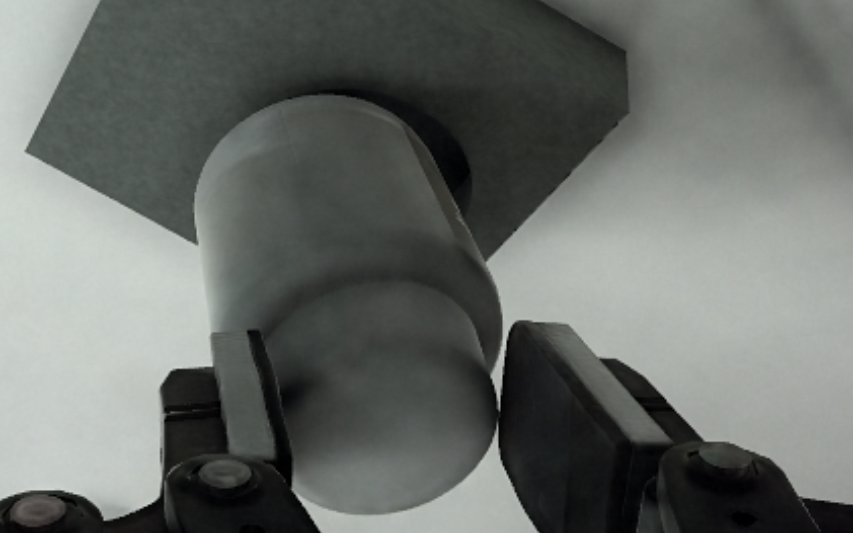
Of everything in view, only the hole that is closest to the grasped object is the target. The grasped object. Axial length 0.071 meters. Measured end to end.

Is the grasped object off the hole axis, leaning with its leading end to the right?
No
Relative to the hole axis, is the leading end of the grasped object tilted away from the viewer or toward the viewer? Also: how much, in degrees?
Away, 14°
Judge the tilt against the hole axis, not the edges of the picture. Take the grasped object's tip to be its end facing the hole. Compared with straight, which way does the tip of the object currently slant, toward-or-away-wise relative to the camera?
Away from the camera
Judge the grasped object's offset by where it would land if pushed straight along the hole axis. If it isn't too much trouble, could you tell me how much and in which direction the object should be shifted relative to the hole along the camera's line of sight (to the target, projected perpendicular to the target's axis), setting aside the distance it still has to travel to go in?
2.7 mm away from the camera
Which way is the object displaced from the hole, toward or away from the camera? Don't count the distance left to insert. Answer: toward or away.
toward
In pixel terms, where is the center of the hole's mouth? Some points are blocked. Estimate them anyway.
(350, 183)
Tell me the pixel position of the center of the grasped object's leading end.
(313, 197)
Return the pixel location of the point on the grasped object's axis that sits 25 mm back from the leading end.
(334, 262)
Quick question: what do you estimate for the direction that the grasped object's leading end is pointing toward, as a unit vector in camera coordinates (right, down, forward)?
[-0.03, -0.49, 0.87]
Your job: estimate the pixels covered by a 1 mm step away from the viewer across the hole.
4.2
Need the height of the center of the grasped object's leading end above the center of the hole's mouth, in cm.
1.03 cm
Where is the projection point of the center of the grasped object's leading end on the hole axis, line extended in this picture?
(342, 216)
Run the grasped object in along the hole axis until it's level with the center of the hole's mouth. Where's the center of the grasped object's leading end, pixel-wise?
(322, 165)
